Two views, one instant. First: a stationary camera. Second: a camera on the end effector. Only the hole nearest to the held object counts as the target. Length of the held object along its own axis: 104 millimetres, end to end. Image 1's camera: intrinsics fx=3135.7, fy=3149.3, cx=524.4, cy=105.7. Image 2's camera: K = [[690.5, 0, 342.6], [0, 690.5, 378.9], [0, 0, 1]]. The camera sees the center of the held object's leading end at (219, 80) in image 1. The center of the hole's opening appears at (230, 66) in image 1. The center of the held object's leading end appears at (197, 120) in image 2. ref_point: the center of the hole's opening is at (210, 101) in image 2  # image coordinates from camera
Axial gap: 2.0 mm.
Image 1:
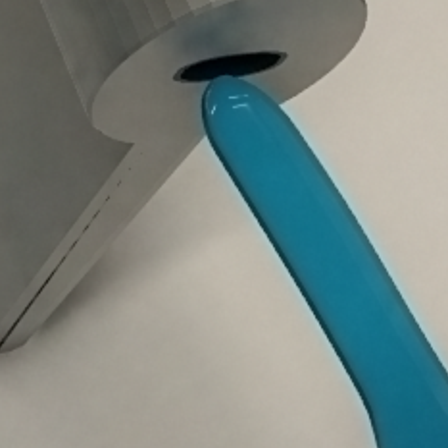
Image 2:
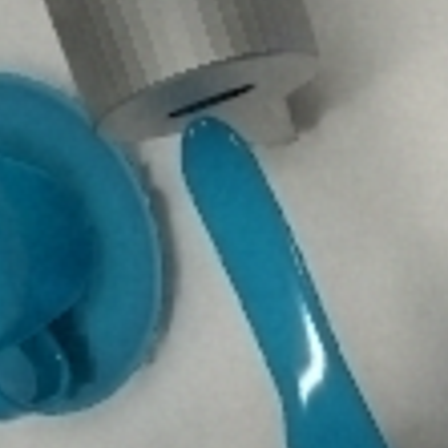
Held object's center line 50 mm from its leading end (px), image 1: (430, 426)
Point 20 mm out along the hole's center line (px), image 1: (292, 210)
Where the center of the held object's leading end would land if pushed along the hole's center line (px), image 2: (193, 107)
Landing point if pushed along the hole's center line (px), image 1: (213, 66)
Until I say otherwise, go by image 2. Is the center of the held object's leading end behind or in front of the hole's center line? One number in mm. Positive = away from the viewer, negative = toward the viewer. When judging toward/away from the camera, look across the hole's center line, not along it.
0.0
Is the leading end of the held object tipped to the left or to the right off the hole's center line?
Left
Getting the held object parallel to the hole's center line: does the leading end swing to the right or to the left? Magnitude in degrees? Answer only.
Right, 5°
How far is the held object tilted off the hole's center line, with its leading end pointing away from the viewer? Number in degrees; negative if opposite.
6
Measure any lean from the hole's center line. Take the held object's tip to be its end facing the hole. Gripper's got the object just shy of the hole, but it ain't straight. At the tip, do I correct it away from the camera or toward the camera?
Toward
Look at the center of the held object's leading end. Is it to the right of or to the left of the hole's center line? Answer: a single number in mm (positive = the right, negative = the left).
-2.9
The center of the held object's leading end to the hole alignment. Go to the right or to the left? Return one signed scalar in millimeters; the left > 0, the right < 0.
-2.9
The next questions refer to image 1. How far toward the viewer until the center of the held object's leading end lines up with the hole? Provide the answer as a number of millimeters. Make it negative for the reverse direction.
-2.2
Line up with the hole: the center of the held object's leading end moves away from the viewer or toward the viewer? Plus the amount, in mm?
Away, 2.2 mm
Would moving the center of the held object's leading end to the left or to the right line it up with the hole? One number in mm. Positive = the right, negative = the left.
1.9
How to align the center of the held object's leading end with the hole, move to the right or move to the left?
Right
